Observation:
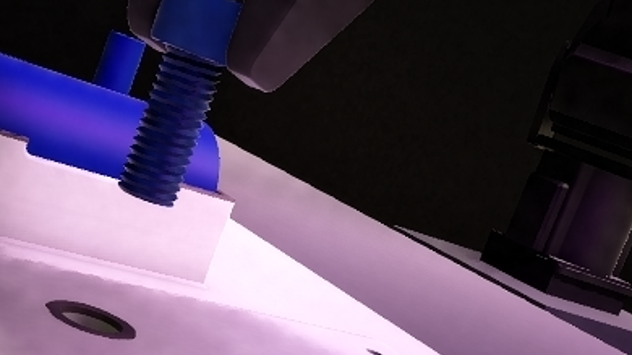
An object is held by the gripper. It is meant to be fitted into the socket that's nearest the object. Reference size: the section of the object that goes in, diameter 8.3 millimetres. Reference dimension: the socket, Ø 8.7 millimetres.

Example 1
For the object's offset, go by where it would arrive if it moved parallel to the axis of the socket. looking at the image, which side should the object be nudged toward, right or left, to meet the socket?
left

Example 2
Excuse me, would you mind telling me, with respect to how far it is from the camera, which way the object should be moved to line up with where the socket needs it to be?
Nearer the camera

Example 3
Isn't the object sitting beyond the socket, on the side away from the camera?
Yes

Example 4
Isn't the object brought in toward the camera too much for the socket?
No
